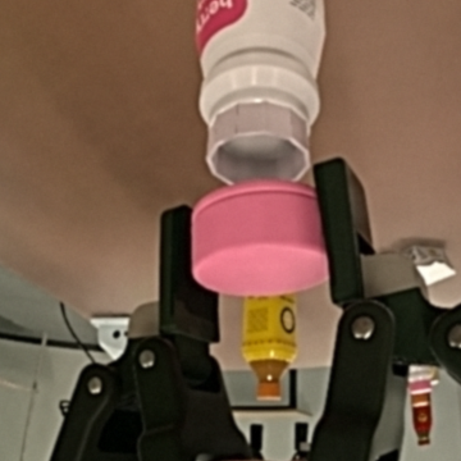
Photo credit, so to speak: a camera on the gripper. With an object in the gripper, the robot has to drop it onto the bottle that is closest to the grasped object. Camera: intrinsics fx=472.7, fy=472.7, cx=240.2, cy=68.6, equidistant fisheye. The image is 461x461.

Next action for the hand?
Tilt the object's tail end 4 degrees left, pivoting on its leading end. Move the object 1 mm left and 8 mm away from the camera. Then push it straight on.
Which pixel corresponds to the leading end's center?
[262, 213]
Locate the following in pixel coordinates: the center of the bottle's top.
[258, 163]
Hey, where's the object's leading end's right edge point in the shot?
[330, 209]
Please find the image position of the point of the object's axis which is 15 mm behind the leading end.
[265, 261]
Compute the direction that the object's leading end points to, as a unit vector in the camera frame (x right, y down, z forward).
[-0.04, -0.70, 0.71]
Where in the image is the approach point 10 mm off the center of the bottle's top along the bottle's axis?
[258, 189]
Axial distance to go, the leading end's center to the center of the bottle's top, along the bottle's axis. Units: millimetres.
23 mm
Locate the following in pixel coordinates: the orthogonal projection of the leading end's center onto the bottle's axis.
[257, 225]
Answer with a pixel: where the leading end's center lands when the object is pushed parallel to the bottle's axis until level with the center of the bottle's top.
[262, 149]
